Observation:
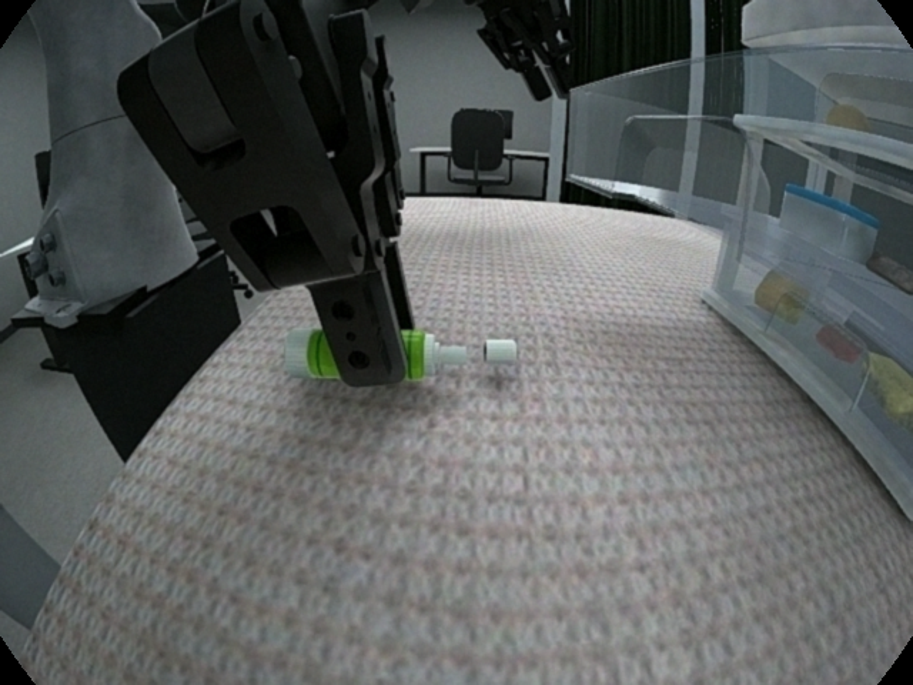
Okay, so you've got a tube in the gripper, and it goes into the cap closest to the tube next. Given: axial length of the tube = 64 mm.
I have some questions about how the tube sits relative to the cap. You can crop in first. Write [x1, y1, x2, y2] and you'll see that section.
[380, 300, 530, 450]
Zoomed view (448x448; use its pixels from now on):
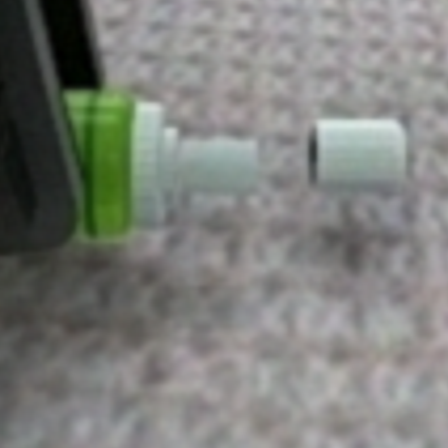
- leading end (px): [256, 168]
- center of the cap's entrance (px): [313, 156]
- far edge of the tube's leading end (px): [255, 167]
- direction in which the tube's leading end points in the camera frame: [1.00, 0.01, 0.01]

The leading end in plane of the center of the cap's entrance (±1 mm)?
no
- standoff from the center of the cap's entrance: 0.78 cm
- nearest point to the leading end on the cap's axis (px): [252, 155]
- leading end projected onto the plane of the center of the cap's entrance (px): [321, 168]
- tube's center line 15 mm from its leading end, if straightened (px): [129, 166]

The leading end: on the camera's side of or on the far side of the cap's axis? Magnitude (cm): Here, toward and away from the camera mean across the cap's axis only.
Unclear from this view: somewhere between 2.40 cm to the camera's side and 0.10 cm to the camera's side. A closer look or another angle would help.
